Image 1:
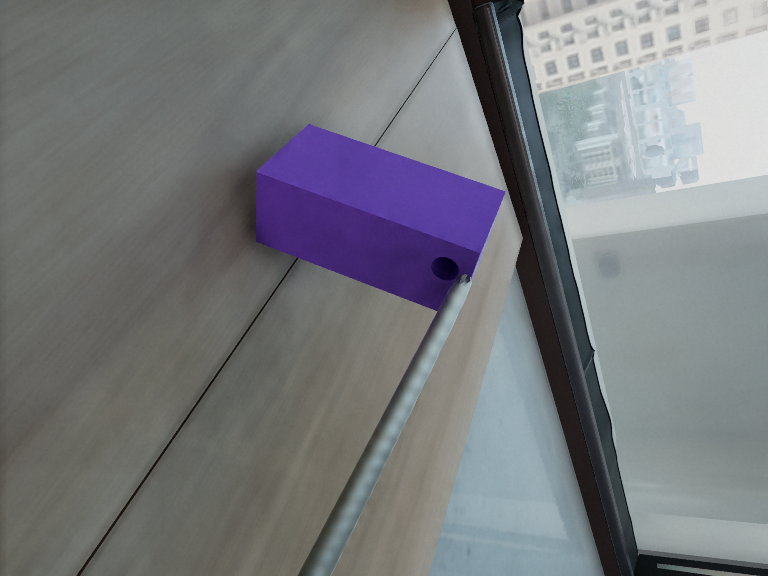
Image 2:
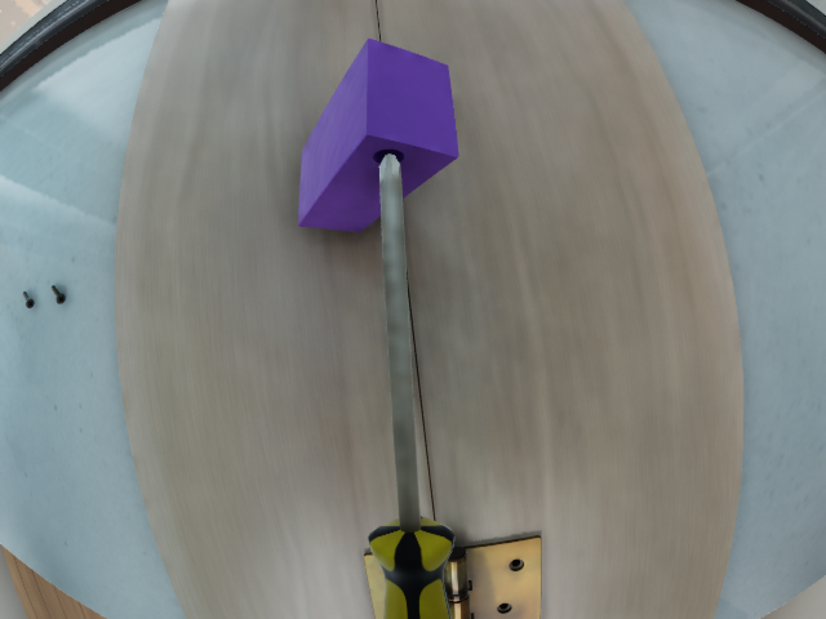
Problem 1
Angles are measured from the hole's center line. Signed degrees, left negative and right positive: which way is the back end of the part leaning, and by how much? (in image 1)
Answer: -3°
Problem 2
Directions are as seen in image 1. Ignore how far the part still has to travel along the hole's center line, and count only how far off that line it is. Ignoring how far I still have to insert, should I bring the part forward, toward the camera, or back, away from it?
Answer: I should bring it back.
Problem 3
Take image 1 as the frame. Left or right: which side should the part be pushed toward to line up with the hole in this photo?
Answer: left
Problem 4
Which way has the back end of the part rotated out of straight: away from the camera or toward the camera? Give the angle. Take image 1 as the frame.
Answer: Away from the camera, 2°
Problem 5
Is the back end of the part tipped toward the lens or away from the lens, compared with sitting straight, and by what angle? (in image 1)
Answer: Away from the lens, 2°
